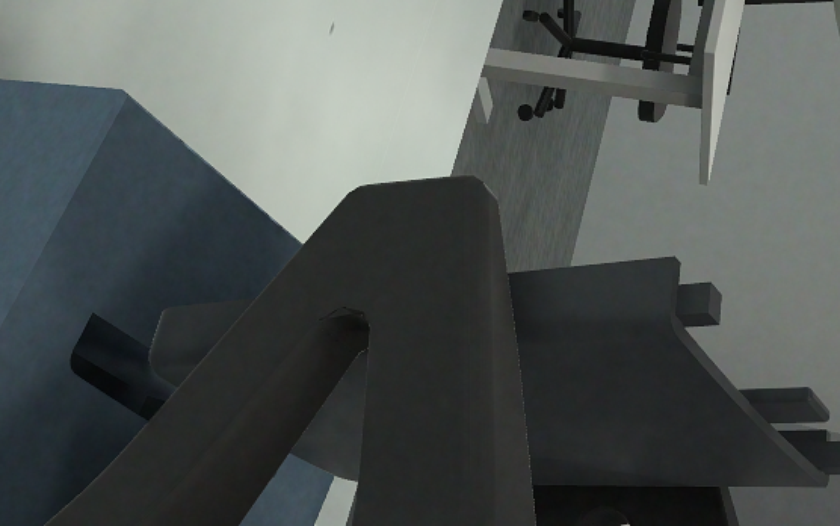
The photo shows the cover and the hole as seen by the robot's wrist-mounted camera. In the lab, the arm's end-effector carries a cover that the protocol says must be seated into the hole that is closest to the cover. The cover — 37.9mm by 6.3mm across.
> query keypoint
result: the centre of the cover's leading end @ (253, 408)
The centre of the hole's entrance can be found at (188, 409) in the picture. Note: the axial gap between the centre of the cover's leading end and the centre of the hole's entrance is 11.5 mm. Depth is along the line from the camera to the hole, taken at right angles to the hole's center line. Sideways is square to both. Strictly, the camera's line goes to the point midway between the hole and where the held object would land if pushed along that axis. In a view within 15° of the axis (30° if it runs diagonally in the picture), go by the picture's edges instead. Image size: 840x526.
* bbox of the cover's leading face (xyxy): [139, 321, 351, 477]
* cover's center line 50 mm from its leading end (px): (677, 393)
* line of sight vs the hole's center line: 46°
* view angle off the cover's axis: 47°
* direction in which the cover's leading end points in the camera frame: [-0.83, 0.14, 0.54]
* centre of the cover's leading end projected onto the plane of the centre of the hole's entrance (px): (182, 387)
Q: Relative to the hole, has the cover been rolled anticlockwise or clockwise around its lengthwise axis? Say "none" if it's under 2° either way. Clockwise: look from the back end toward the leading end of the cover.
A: none
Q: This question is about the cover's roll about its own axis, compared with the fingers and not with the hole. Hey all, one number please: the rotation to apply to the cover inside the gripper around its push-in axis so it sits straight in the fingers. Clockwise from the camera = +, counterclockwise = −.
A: 2°
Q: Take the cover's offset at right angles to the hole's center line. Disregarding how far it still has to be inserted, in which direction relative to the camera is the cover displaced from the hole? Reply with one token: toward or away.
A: toward
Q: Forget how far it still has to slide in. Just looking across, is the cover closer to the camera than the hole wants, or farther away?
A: closer
